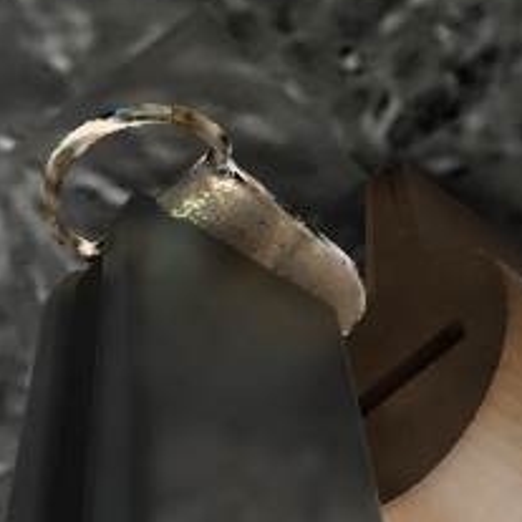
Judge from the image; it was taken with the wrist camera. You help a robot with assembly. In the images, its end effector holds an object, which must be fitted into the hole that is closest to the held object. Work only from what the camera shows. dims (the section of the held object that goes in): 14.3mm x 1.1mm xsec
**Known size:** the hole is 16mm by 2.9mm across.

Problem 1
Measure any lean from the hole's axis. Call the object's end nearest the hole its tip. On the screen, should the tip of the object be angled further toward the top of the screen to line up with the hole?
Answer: Yes

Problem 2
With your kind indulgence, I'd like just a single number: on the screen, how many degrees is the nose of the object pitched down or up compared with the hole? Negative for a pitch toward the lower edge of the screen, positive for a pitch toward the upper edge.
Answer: -4.7°
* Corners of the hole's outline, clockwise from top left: (339, 411), (463, 313), (466, 336), (341, 435)

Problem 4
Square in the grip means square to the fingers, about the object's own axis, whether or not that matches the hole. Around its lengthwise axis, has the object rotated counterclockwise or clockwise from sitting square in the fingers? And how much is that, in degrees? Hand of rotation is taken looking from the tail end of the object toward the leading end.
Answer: 7.2° clockwise
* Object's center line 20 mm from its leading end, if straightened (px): (154, 225)

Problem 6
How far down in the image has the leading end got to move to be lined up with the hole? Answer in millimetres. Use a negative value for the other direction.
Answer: -1
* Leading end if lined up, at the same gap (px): (336, 334)
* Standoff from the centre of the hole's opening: 8 mm
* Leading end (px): (334, 340)
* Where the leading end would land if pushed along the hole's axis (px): (398, 381)
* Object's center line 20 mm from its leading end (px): (164, 208)
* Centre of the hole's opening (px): (401, 375)
